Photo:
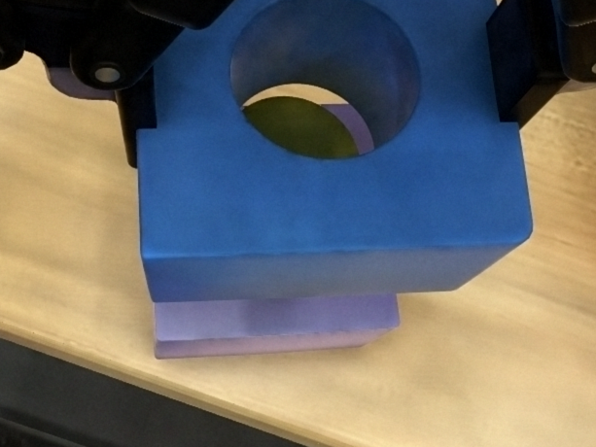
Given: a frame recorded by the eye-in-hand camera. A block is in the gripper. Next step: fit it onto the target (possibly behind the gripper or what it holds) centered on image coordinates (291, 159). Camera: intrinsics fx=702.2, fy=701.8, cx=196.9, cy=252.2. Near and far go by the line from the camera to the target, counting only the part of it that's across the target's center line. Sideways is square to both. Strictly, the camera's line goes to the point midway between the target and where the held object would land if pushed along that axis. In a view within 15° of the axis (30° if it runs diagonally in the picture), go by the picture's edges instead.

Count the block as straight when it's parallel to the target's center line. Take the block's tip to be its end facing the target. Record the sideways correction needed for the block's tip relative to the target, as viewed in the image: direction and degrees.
Left, 4°

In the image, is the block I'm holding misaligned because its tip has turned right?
Yes

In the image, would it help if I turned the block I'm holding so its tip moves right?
No

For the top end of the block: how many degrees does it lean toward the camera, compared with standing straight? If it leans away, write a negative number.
+2°

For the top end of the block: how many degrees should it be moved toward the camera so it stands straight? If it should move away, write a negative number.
-2°

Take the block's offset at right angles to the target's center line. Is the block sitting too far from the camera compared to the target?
No

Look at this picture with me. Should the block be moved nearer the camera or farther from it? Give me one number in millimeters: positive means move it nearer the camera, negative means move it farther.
-2 mm

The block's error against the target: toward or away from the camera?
Toward
